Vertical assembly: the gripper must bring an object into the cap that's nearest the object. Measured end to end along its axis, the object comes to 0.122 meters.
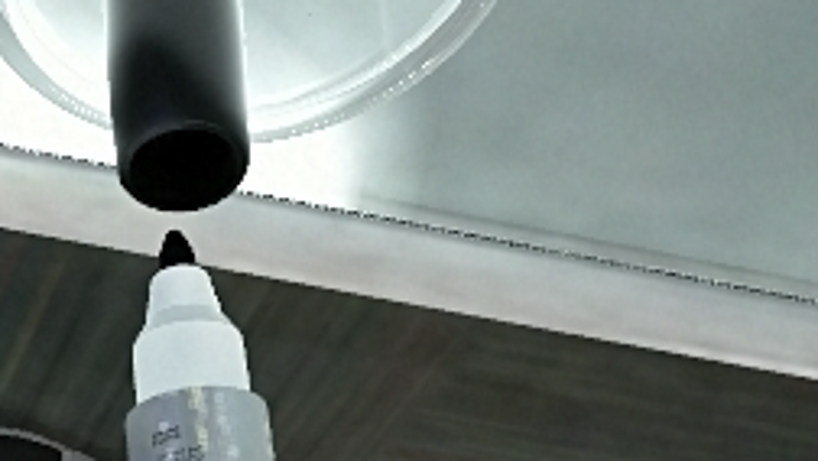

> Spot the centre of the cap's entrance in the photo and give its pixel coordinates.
(183, 169)
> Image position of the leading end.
(173, 231)
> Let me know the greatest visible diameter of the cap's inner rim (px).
111 px
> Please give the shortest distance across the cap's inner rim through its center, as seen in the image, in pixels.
77 px
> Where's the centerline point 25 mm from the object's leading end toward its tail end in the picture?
(196, 423)
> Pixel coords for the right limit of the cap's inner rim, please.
(239, 163)
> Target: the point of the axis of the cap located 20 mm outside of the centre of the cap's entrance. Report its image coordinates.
(192, 293)
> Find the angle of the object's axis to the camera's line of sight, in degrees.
58.9 deg
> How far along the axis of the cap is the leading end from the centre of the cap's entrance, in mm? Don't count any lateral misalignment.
12 mm
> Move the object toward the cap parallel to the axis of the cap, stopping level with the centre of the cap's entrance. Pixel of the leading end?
(168, 161)
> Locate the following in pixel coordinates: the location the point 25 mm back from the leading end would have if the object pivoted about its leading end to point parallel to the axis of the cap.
(185, 401)
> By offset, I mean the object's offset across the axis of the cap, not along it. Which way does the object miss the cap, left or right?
left
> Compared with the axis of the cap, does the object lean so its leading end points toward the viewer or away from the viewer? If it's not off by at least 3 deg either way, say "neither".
toward
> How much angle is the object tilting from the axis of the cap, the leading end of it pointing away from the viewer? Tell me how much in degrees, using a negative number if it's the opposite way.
-11.3
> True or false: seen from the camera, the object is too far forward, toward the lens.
True
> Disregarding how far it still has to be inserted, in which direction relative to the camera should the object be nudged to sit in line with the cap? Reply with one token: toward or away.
away
